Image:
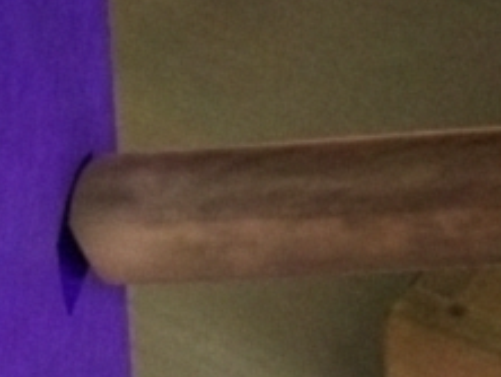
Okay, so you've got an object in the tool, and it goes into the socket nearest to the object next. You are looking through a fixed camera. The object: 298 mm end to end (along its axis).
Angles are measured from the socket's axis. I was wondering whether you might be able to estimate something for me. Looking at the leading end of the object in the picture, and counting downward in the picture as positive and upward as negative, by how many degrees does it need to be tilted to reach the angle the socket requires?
-9°
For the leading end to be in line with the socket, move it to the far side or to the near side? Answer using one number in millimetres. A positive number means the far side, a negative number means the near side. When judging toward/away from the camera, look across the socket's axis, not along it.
0
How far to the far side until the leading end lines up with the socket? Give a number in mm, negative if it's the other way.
0
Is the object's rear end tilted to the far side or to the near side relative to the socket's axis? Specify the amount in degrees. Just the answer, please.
Near side, 16°
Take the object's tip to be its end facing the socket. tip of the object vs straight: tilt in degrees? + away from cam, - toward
+16°
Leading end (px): [95, 220]
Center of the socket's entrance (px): [77, 233]
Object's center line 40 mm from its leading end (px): [404, 206]
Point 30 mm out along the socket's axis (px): [326, 267]
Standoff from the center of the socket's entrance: 2 mm
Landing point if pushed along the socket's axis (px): [79, 217]
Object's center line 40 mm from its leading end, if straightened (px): [429, 265]
